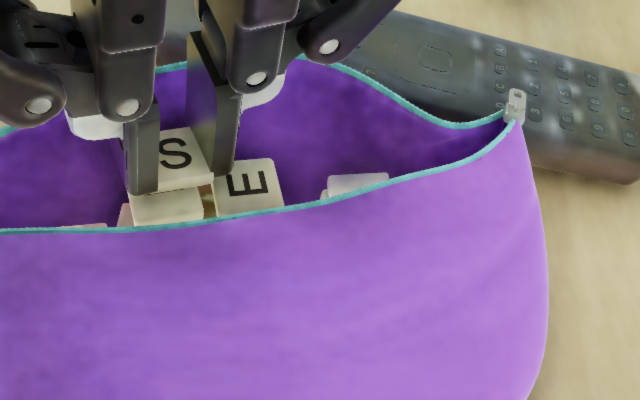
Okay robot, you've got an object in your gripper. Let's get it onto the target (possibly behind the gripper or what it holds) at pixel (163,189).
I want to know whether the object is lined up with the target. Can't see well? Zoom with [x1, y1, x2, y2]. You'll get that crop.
[80, 110, 240, 270]
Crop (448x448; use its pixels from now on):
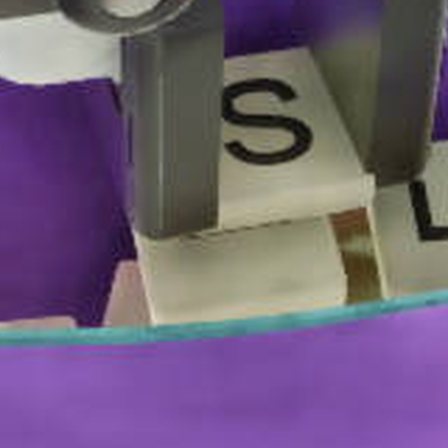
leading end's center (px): (262, 152)
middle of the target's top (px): (234, 223)
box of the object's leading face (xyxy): [149, 70, 377, 240]
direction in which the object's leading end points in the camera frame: [-0.14, 0.61, 0.78]
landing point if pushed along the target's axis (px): (262, 166)
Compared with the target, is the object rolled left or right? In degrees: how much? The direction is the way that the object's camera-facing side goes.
1 degree right
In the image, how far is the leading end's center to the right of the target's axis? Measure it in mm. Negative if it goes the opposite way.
2.9
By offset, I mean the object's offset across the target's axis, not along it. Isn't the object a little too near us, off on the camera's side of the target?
No
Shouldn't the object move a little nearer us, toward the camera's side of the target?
Yes
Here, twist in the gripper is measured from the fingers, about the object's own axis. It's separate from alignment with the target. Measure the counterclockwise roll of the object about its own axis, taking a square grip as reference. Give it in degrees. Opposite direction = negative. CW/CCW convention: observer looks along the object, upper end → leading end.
-5
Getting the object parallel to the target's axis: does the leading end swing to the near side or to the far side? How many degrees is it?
0 degrees
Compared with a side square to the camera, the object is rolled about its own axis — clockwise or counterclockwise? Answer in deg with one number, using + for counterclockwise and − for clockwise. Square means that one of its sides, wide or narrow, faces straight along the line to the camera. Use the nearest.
12
